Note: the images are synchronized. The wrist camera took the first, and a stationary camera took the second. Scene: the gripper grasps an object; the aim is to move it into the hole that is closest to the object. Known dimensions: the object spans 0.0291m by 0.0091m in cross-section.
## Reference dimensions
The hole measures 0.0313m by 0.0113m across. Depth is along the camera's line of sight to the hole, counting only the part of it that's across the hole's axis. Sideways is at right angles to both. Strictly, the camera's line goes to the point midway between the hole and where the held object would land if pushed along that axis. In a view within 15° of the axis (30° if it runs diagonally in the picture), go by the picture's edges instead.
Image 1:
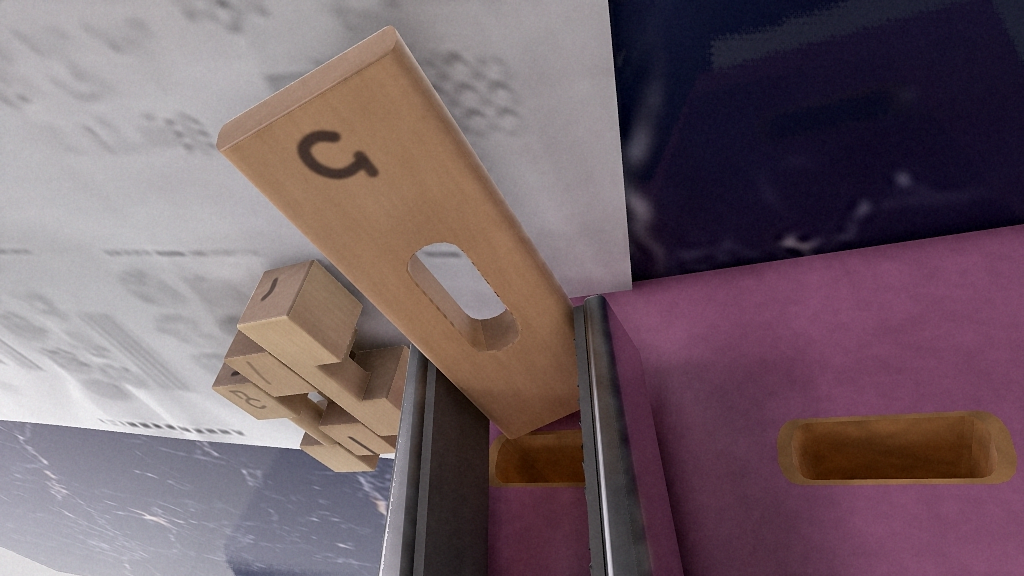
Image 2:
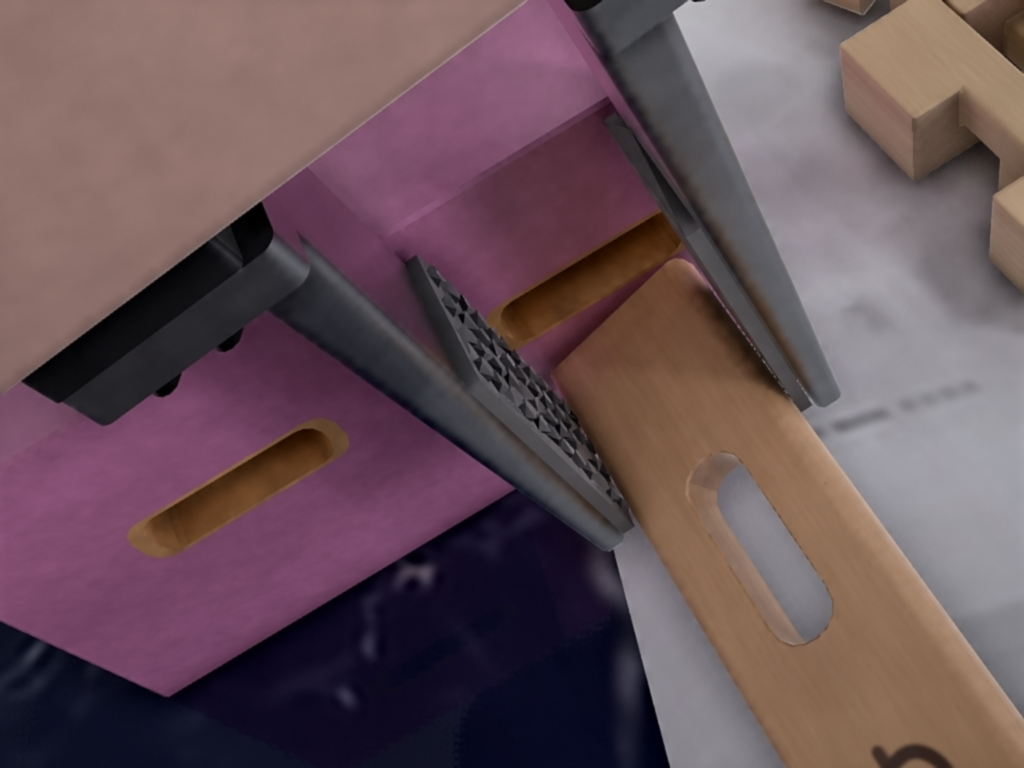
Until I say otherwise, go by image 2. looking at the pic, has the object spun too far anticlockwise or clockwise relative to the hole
anticlockwise
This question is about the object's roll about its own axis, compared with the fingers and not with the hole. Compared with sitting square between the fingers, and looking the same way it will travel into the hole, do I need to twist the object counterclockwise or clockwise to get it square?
clockwise
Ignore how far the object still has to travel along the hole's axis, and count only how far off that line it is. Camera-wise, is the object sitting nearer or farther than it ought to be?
farther
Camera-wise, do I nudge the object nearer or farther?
nearer
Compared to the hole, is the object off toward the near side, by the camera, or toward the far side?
Toward the far side, 13 mm.
